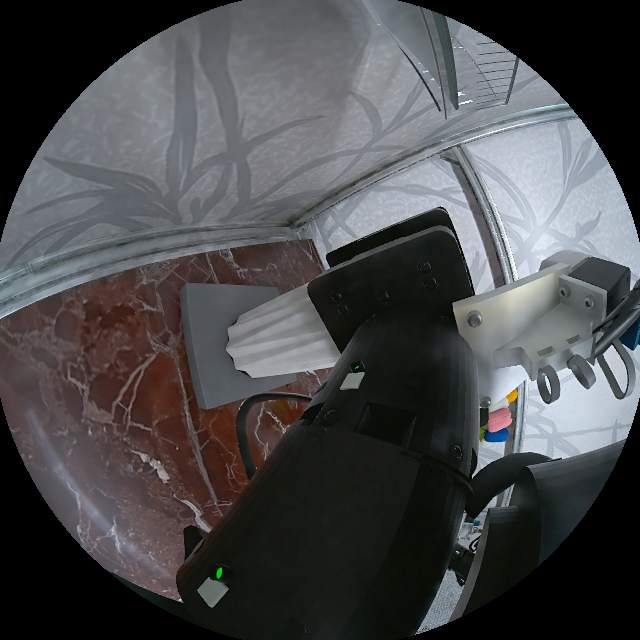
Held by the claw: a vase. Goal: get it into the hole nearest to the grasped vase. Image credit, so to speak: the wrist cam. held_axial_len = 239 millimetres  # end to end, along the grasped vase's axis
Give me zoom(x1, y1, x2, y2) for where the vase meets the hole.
zoom(170, 250, 360, 440)
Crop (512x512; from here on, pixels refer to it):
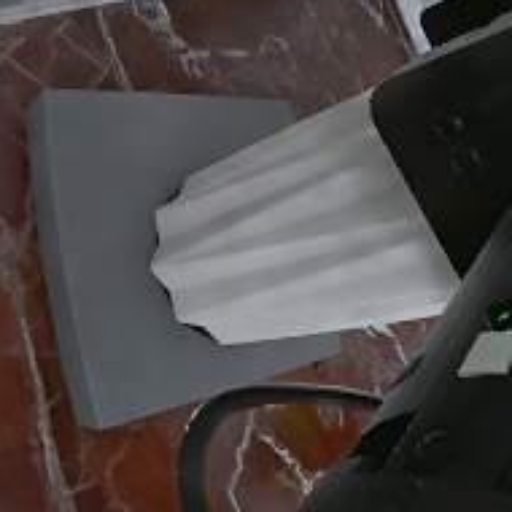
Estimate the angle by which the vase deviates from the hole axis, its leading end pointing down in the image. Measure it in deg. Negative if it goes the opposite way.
1
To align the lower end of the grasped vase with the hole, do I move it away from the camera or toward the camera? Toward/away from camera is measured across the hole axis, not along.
away
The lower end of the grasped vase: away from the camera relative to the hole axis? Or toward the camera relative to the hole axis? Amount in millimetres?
8.6 mm toward
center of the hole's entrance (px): (231, 256)
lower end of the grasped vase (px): (222, 258)
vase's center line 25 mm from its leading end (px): (253, 248)
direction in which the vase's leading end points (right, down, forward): [-0.77, 0.25, 0.59]
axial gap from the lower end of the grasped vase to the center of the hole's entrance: 4.5 mm
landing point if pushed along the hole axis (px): (217, 259)
